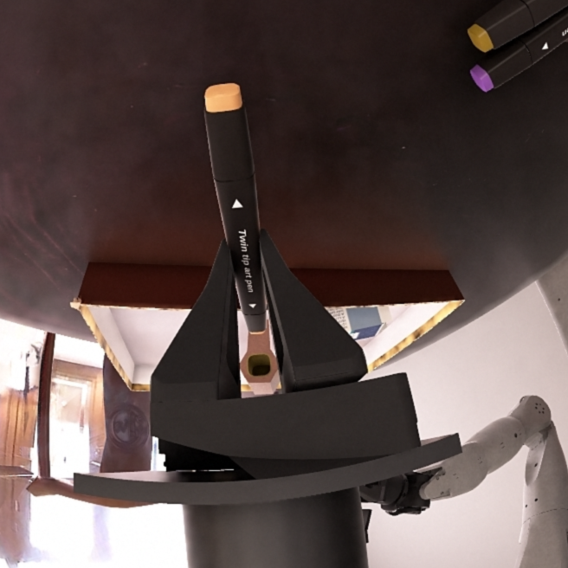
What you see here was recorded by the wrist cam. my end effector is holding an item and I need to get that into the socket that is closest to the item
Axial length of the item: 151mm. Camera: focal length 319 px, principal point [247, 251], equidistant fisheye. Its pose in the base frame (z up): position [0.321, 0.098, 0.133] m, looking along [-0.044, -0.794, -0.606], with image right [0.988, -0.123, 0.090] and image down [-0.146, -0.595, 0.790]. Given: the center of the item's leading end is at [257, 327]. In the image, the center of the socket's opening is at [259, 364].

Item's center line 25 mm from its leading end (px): [254, 308]
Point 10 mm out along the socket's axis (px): [258, 361]
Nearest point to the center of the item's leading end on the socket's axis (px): [246, 325]
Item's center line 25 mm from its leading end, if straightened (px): [252, 310]
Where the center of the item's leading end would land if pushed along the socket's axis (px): [266, 366]
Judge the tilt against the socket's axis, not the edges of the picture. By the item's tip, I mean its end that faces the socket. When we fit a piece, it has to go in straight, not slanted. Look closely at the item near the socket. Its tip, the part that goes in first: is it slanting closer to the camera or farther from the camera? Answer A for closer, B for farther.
A
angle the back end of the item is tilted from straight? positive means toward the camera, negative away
-3°
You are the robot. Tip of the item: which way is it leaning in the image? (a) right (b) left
b
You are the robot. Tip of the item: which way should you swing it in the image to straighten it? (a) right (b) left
a
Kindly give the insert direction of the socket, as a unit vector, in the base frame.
[0.00, -1.00, 0.00]
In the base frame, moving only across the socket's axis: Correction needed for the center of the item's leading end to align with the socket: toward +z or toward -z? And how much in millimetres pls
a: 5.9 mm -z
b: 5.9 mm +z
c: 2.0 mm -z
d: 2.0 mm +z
c
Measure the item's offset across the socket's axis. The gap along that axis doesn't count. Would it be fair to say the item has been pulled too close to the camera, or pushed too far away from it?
pulled
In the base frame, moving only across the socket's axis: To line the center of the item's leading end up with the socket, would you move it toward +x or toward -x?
-x
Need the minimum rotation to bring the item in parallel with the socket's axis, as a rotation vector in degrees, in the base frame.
[3, 0, 2]
